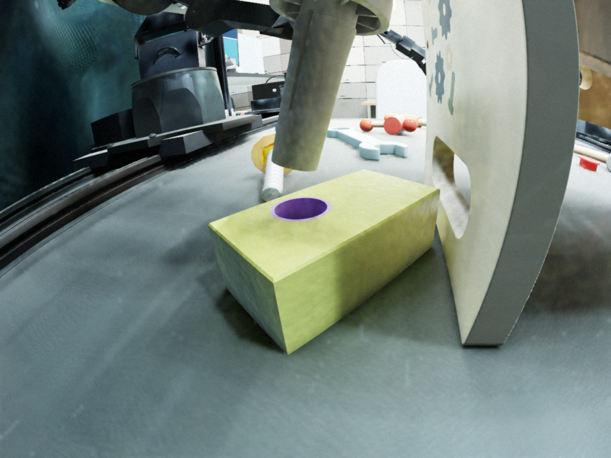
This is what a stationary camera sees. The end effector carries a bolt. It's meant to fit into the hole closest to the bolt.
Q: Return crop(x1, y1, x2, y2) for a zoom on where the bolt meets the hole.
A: crop(70, 0, 380, 310)
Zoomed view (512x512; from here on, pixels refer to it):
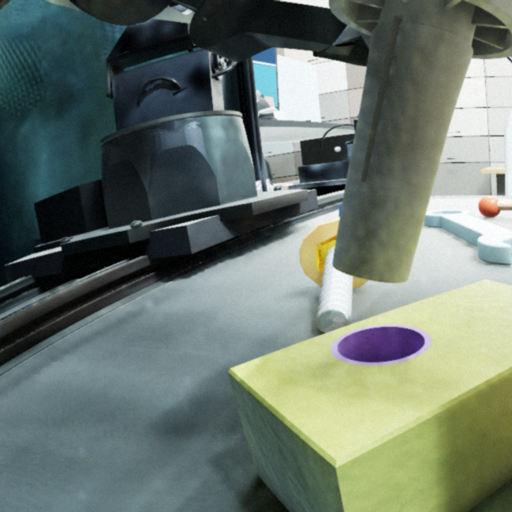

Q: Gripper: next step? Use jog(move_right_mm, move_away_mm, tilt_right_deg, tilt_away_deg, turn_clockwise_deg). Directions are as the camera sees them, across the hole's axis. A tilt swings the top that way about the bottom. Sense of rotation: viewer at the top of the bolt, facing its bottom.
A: jog(0.7, -3.5, -17, -2, 0)

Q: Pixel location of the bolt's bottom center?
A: (370, 272)

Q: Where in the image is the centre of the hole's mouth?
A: (380, 342)

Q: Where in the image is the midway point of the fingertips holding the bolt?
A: (463, 18)

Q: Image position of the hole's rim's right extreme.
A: (424, 338)

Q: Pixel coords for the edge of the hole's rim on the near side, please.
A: (382, 361)

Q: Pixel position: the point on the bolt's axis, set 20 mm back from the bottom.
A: (394, 161)

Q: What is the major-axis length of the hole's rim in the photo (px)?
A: 88

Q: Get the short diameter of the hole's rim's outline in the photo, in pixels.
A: 35

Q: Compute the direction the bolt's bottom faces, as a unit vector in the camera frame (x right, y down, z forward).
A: [-0.21, 0.89, 0.41]

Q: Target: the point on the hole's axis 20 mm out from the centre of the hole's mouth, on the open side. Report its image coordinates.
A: (370, 232)

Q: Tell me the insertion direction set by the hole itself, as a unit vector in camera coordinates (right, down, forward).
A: [0.08, 0.88, 0.47]

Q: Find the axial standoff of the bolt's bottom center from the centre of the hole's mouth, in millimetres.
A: 12.3

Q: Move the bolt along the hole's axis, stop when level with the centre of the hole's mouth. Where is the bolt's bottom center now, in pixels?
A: (376, 336)

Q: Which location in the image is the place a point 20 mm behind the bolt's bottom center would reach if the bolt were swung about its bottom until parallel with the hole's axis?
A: (359, 159)
